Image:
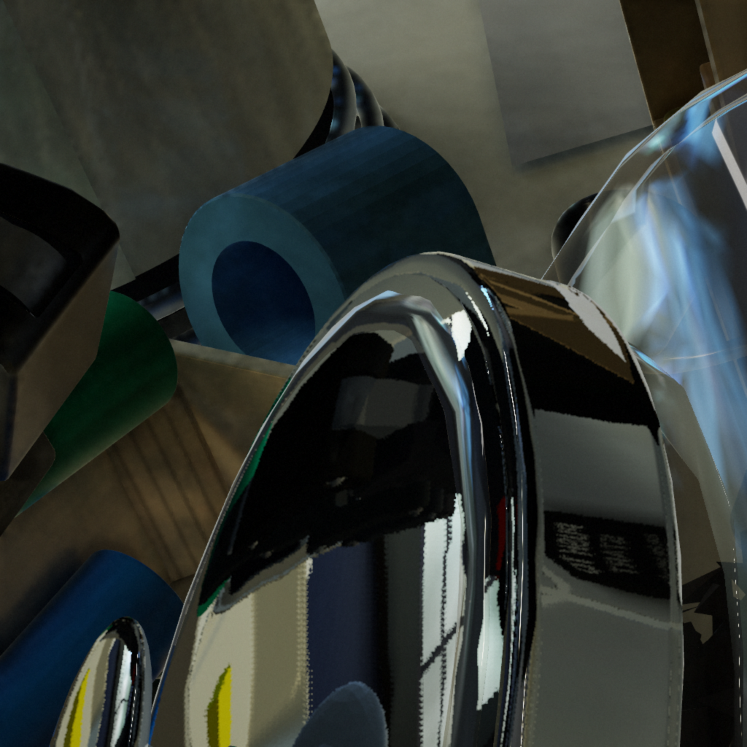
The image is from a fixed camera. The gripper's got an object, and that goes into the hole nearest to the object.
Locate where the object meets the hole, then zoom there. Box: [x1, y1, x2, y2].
[0, 120, 360, 480]
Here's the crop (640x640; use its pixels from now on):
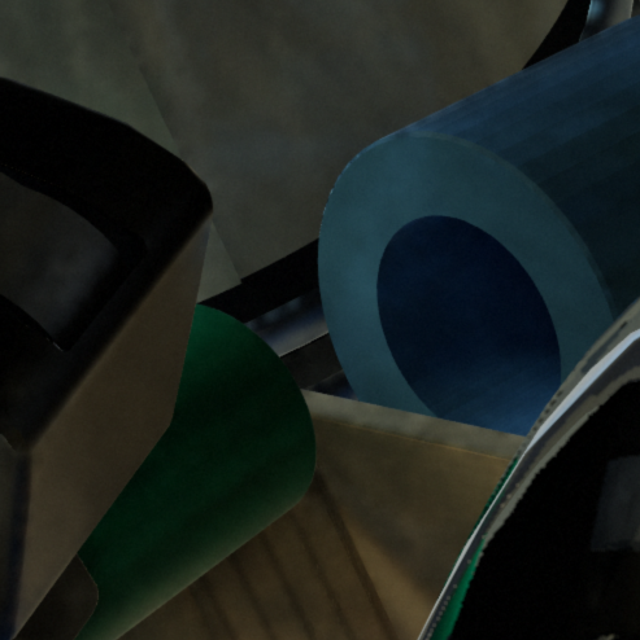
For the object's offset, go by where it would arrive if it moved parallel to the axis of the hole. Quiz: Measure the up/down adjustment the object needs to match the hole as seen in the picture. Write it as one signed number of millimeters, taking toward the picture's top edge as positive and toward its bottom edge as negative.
-6 mm
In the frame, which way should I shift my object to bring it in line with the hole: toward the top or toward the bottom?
bottom
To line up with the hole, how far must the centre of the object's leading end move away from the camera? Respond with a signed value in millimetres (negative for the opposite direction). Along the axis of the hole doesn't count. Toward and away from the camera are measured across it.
-2
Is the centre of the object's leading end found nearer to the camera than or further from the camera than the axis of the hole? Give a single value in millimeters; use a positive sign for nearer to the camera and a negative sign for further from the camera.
-2
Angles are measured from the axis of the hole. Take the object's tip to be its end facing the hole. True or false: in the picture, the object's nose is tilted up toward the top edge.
True
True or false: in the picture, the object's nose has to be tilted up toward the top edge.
False
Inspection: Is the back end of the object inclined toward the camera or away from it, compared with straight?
The back end is inclined 3° toward the camera.
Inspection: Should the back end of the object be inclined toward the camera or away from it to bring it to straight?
The back end should be inclined 3° away from the camera.
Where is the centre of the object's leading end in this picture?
[224, 408]
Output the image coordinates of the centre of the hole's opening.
[467, 331]
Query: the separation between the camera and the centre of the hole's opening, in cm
47.3 cm
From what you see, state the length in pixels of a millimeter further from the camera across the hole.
5.4
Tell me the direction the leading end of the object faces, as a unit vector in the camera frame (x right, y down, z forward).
[0.56, -0.46, 0.70]
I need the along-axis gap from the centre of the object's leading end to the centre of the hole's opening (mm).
36 mm
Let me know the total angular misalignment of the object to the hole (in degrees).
6°
